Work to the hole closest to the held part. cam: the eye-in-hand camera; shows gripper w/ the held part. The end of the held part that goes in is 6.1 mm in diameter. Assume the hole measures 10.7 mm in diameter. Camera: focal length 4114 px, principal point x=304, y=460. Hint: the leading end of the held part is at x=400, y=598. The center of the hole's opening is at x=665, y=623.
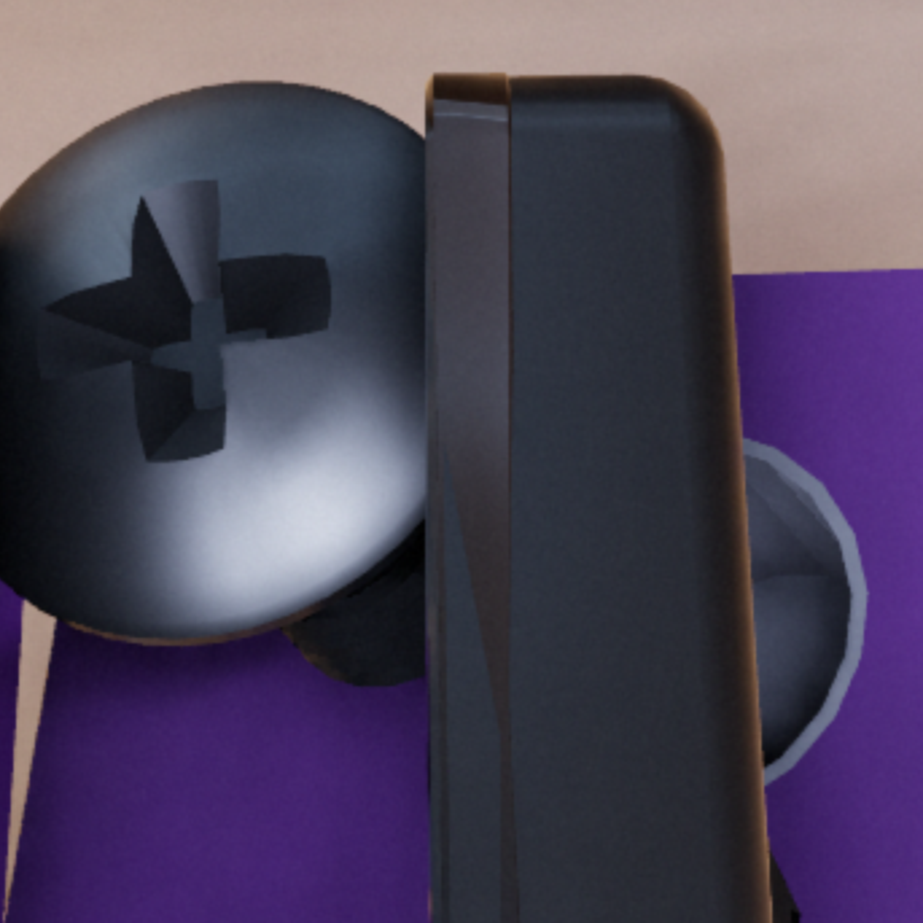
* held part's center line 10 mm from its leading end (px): x=287, y=454
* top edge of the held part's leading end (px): x=400, y=496
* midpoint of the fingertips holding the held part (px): x=215, y=305
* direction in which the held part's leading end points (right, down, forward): [0.31, 0.40, 0.86]
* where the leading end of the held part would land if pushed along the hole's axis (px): x=453, y=643
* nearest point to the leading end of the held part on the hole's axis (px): x=617, y=576

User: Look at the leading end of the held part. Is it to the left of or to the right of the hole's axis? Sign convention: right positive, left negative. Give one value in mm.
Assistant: -6

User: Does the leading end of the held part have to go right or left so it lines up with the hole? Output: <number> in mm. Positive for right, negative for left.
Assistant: 6

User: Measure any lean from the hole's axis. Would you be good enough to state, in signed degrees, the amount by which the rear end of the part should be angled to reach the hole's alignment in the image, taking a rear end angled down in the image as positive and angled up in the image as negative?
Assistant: +1.9°

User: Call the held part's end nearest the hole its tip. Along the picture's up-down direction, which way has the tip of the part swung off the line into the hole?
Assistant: Downward
